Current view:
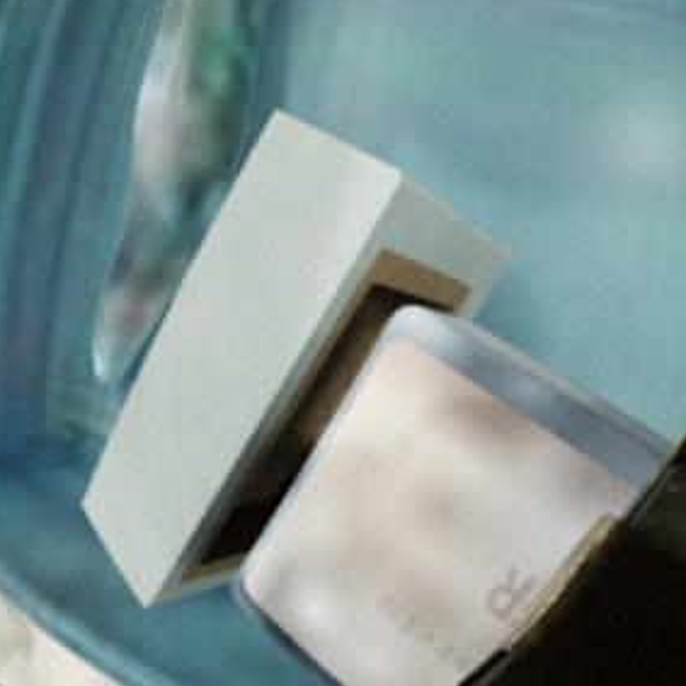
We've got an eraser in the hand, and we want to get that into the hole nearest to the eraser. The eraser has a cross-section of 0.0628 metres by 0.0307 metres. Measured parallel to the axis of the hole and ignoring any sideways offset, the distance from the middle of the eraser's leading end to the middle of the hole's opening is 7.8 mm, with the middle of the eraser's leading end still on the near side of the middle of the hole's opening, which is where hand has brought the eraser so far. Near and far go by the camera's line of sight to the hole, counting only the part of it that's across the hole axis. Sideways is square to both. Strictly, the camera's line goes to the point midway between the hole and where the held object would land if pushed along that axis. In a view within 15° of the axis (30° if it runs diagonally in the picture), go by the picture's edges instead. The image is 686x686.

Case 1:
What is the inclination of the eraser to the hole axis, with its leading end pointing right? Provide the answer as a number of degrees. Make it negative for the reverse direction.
-4
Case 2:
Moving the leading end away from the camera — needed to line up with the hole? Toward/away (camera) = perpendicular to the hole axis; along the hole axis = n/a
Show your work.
Leading end at (348, 455), hole at (329, 440)
Gap along the axis ≈ 7.8 mm
Pushed straight in, it lands at (320, 429)
Its miss has a component of 14.3 px towards the camera
Scale that way ≈ 2.08 px/mm
Offset = 14.3 / 2.08 = 6.9 mm
So: Yes
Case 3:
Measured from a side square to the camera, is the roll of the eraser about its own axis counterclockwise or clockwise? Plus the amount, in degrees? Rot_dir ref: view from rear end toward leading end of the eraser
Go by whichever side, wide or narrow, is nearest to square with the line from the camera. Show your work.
Across its leading end, its midline runs from (275, 568) to (434, 311)
Square to the camera, that would run from (240, 575) to (450, 330)
So it's rolled about 24° counterclockwise
So: Counterclockwise, 24 degrees
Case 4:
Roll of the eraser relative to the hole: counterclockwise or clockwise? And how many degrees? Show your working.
Across its leading end, its midline runs from (275, 568) to (434, 311)
Matched to the hole, that would run from (277, 567) to (432, 310)
So it's rolled about 1° clockwise
So: Clockwise, 1 degree
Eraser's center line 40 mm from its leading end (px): (527, 591)
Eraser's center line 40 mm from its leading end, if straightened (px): (518, 603)
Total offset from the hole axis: 6.9 mm
